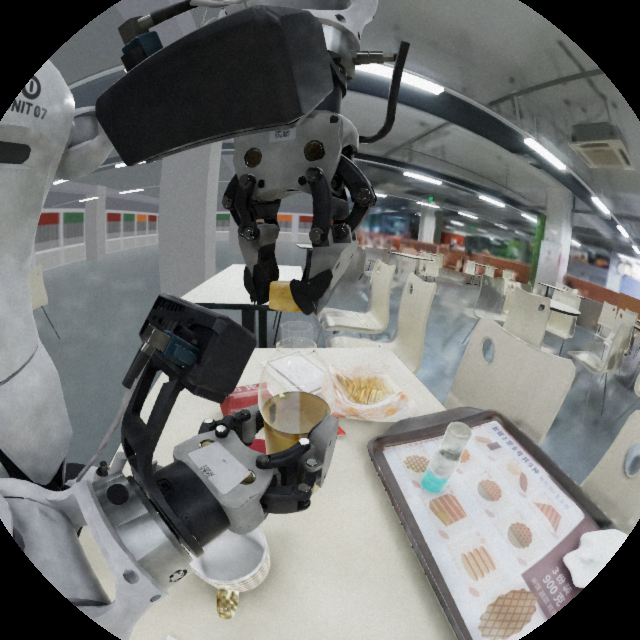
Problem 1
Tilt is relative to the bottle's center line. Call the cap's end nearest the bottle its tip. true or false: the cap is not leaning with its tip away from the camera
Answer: true
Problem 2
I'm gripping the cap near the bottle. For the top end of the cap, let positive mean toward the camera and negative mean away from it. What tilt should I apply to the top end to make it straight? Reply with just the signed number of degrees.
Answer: 5
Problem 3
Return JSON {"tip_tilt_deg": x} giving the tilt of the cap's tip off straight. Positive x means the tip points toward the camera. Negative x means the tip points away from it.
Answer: {"tip_tilt_deg": 5}
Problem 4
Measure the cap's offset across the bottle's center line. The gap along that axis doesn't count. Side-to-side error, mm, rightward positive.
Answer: -4.8 mm
